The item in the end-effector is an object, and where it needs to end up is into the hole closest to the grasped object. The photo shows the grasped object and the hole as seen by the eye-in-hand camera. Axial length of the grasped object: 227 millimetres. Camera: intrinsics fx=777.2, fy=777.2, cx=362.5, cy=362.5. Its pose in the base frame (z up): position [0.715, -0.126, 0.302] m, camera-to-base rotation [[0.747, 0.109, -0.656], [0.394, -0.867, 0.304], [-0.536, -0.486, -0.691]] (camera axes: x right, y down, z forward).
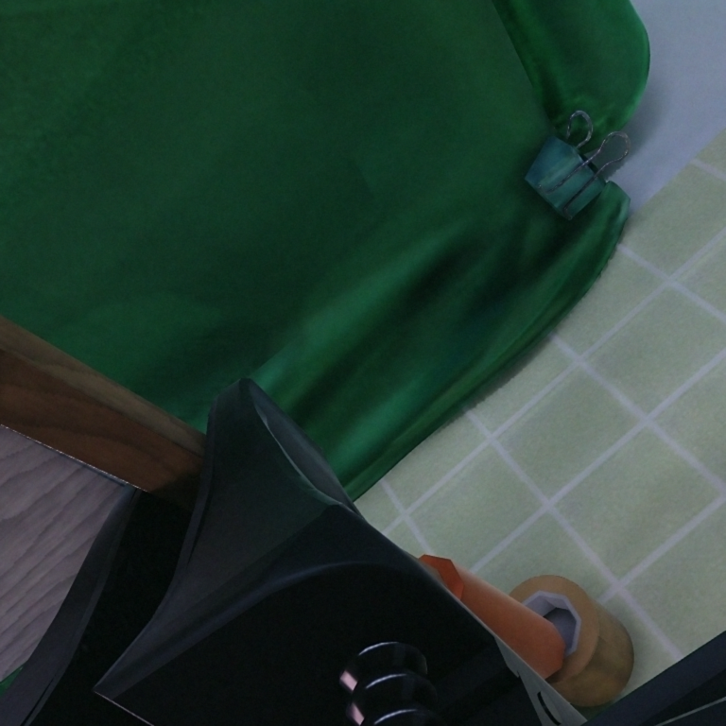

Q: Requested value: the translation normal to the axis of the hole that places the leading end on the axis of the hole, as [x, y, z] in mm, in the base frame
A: [-1.5, 6.9, 0.0]
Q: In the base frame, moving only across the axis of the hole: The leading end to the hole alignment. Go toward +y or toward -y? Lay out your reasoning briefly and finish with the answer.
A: Move to the right ≈ 1.9 mm, along [0.88, 0.47, 0.00]
Move toward the bottom of the picture ≈ -6.8 mm, along [0.47, -0.88, 0.00]
y: 1.9 × 0.47 + -6.8 × -0.88 = 6.9 mm
=> +y
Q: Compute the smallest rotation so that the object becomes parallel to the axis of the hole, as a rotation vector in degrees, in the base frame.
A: [-2, -5, 0]
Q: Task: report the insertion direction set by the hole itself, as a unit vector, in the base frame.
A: [0.00, 0.00, -1.00]
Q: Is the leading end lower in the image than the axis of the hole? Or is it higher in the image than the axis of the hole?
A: Lower
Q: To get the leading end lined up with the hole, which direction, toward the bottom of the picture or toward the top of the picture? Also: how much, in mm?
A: Up, 6.8 mm
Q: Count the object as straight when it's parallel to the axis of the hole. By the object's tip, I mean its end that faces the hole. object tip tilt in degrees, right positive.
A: -3
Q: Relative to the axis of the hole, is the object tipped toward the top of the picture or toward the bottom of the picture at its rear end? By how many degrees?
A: Down, 4°
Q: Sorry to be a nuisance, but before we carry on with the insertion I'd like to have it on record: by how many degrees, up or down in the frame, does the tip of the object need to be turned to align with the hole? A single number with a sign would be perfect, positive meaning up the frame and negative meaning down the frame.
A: -4°
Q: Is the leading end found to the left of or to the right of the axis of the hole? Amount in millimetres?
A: Left, 1.9 mm
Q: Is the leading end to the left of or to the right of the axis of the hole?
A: Left
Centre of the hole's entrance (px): (545, 627)
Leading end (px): (536, 649)
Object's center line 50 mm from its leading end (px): (470, 614)
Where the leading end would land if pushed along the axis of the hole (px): (542, 652)
